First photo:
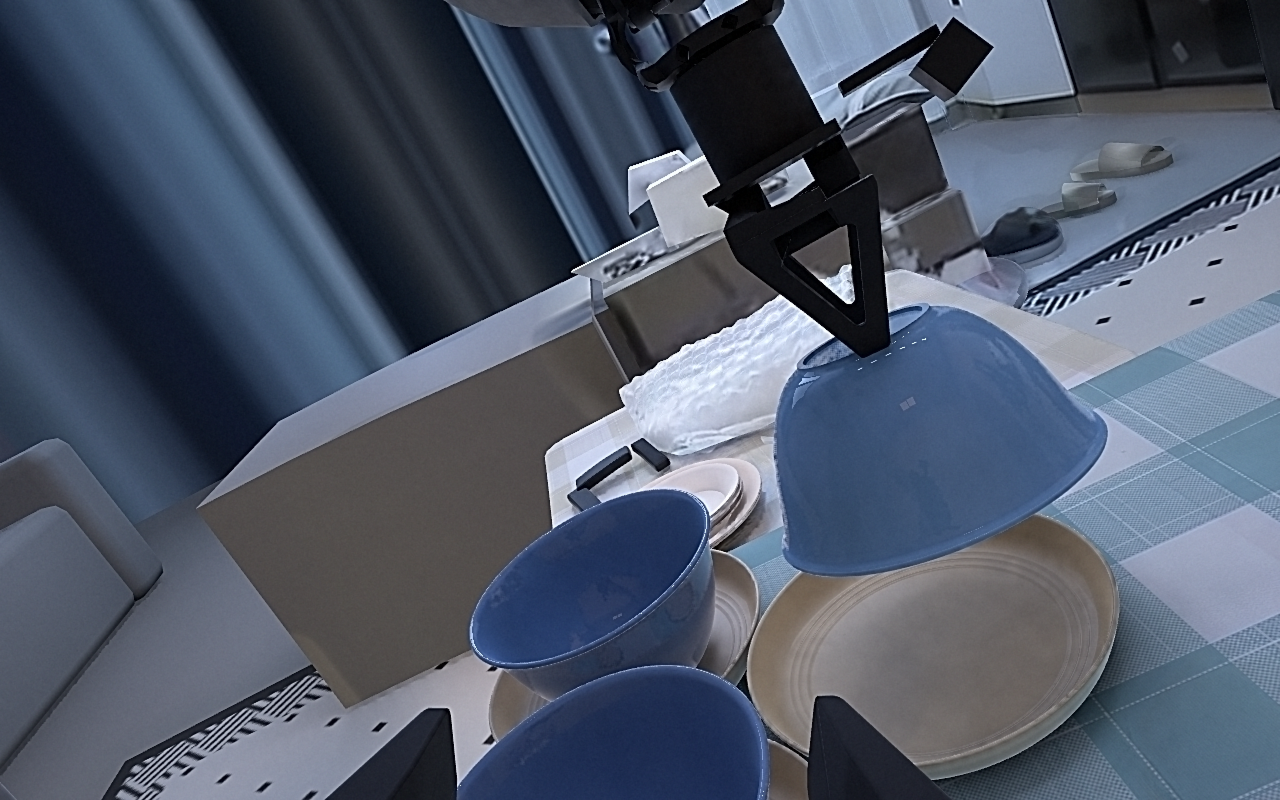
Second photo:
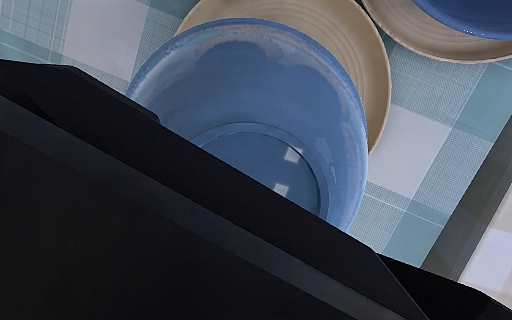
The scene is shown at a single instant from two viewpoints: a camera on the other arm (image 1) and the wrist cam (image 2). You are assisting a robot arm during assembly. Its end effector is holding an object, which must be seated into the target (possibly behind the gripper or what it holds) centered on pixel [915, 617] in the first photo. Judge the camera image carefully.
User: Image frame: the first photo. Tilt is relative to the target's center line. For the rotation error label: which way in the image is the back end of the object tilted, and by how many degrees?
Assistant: Left, 2°

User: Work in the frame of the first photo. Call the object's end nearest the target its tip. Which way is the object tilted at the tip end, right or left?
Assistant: Right

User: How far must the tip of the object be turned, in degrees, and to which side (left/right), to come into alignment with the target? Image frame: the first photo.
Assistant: 2 degrees, left

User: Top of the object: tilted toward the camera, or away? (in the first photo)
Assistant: Away

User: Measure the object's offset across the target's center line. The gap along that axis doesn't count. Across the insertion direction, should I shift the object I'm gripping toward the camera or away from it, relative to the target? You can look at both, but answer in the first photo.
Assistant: I should shift it toward the camera.

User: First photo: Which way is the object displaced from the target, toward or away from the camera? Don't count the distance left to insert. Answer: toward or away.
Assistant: away

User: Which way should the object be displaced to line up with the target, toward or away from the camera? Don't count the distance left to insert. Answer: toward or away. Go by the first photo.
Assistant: toward

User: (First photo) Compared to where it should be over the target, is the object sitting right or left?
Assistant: right

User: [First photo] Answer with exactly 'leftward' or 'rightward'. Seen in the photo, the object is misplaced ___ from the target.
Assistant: rightward

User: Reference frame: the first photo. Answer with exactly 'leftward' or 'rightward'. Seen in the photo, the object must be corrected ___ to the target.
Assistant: leftward
